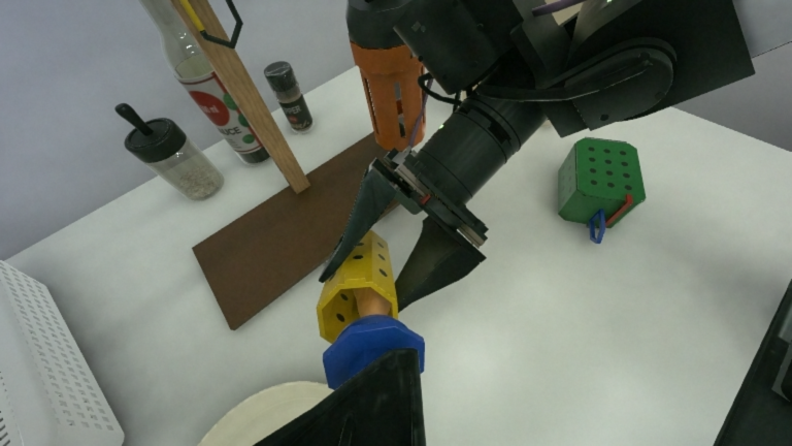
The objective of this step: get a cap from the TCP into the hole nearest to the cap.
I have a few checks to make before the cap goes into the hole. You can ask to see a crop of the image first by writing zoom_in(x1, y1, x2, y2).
zoom_in(310, 230, 470, 390)
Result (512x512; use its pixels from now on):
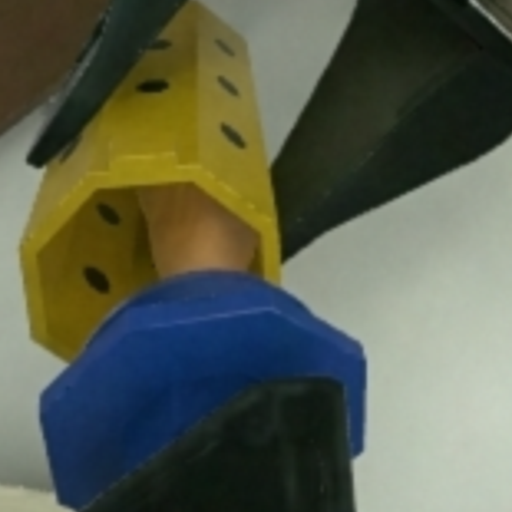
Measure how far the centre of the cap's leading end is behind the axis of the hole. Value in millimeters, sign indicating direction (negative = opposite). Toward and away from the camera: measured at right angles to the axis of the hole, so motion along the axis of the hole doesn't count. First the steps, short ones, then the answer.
Leading end at (201,351), hole at (153,284)
Gap along the axis ≈ 20.0 mm
Pushed straight in, it lands at (200,276)
Its miss has a component of 8.0 px toward the viewer
Scale that way ≈ 4.82 px/mm
Offset = 8.0 / 4.82 = 1.7 mm
So: -1.7
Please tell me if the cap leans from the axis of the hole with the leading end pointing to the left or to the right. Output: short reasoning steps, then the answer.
Leading end at (201,351)
10 mm back along its center line: (207,405)
If it were straight, that would be at (202,396)
The difference has a component of 6.1 px to the right
At about 6.74 px/mm, that's 6.1 / 6.74 = 0.9 mm
Its back end leans asin(0.9 / 10) = 5° that way, so its leading end points to the left
So: left
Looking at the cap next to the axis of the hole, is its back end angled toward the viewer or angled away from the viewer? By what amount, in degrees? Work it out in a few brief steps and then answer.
If it were straight, the cap would be seen about 39° from end-on
It's seen about 49° from end-on
Its back end leans 49 - 39 = 10° away from the viewer, so its leading end points toward the viewer
So: 10° away
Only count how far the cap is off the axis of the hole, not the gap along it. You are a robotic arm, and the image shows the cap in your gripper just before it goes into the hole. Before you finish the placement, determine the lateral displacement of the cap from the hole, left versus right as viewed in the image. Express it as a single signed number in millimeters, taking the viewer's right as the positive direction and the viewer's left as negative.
+8.4 mm
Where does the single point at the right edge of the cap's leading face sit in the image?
(311,342)
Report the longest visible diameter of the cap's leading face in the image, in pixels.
228
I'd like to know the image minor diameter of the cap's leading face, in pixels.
160
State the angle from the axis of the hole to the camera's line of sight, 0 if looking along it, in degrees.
35
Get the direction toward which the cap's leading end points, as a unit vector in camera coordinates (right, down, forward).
[-0.17, -0.43, 0.89]
